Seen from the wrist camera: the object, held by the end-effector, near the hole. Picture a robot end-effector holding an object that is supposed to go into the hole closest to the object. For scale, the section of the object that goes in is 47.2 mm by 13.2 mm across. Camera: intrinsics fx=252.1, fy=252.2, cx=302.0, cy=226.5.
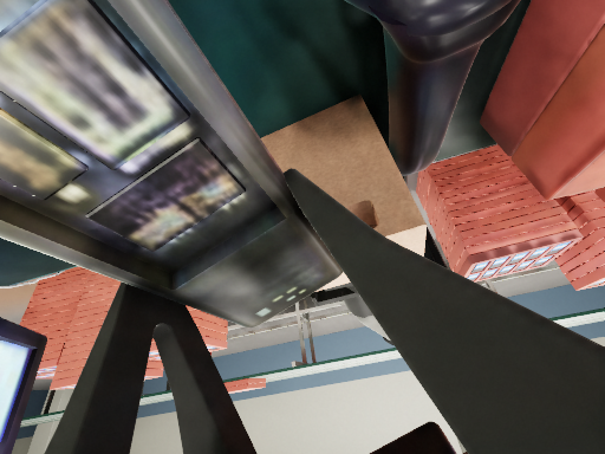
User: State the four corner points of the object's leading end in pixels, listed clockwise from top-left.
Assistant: (247, 304), (332, 252), (345, 274), (254, 330)

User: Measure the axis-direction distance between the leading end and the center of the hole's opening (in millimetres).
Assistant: 4 mm

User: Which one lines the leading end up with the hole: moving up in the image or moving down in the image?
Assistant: Up

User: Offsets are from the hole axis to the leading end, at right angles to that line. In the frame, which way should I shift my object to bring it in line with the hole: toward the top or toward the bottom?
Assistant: top

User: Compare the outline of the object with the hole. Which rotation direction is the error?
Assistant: Counterclockwise

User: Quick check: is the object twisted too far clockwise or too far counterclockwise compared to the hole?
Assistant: counterclockwise

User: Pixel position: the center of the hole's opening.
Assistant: (324, 228)

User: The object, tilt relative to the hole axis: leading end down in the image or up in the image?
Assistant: Down

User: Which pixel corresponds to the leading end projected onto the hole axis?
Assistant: (321, 224)

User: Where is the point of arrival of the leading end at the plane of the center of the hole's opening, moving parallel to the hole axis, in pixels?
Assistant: (297, 292)

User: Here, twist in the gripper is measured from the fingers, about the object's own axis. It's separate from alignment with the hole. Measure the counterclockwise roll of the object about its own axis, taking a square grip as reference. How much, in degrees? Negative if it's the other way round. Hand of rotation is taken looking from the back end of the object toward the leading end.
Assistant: 0

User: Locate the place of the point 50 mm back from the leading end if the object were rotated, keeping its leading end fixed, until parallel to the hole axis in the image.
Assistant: (221, 240)

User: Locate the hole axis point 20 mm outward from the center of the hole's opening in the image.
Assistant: (310, 206)

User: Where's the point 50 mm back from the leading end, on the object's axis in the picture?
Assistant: (216, 231)

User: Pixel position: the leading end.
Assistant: (294, 290)

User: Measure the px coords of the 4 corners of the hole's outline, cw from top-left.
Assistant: (275, 231), (370, 198), (381, 225), (278, 258)
